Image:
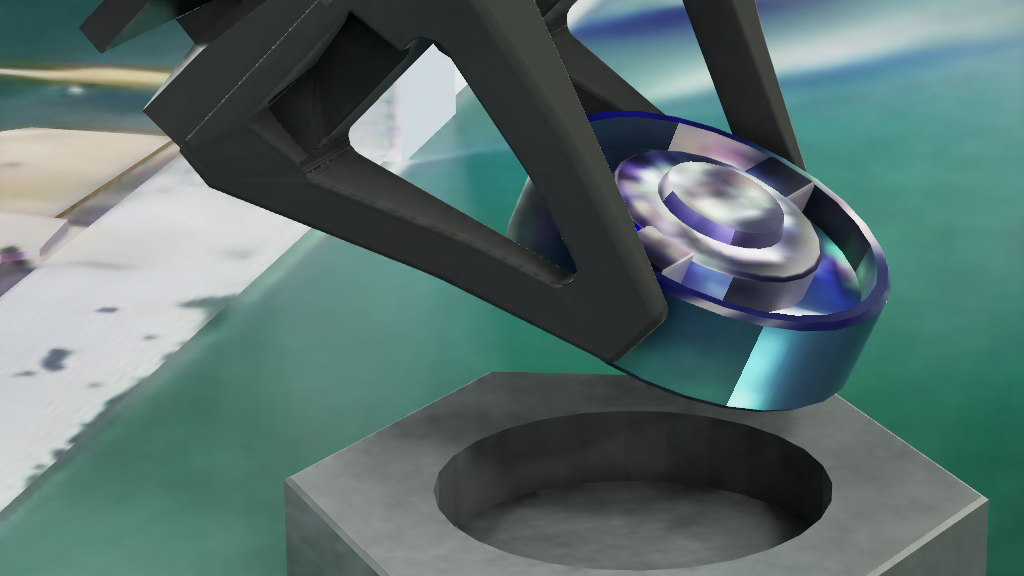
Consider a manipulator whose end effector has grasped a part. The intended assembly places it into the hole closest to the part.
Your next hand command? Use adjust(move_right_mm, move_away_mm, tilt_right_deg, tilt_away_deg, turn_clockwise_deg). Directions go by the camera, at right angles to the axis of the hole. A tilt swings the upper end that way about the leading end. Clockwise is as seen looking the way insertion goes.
adjust(-7.7, -23.9, -21, 10, 0)
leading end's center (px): (677, 302)
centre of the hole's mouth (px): (632, 486)
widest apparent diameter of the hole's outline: 398 px
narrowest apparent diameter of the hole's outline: 159 px
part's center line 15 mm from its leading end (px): (709, 232)
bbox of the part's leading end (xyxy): [503, 196, 849, 416]
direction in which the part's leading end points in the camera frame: [-0.34, 0.81, 0.48]
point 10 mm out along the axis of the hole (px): (632, 432)
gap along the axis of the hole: 24.5 mm
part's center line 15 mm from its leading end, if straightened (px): (678, 221)
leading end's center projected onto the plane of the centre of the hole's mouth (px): (677, 432)
